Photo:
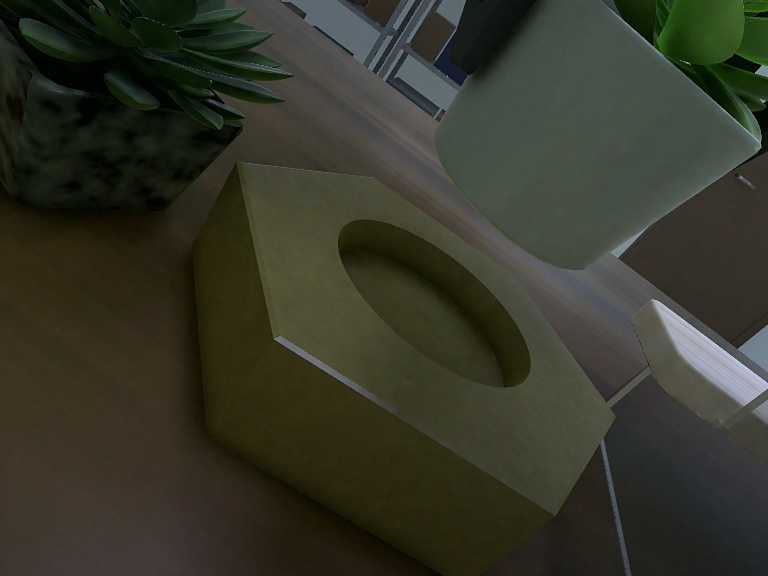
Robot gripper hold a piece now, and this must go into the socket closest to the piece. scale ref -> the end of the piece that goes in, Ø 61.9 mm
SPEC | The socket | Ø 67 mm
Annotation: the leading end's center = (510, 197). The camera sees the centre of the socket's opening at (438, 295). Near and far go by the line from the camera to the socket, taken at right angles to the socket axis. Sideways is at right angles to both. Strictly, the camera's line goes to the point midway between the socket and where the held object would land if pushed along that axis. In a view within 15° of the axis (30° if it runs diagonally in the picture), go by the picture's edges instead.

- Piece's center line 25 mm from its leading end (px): (573, 131)
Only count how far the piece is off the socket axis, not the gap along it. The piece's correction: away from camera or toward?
Toward the camera.
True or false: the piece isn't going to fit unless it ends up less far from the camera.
True
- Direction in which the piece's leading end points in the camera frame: [-0.56, 0.63, 0.54]
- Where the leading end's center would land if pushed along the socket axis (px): (448, 273)
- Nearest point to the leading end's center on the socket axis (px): (507, 212)
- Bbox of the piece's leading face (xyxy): [431, 129, 585, 273]
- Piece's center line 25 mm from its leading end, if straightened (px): (569, 126)
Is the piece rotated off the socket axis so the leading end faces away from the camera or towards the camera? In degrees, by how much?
Away, 6 degrees
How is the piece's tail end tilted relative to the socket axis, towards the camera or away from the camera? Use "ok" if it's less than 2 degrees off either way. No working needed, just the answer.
Towards
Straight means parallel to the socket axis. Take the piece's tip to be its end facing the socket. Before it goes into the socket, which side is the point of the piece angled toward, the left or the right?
It's angled toward the left.
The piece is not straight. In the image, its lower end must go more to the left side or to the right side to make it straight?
right
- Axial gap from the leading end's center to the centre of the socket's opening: 30.8 mm
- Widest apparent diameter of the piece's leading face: 201 px
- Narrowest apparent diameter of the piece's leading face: 62 px
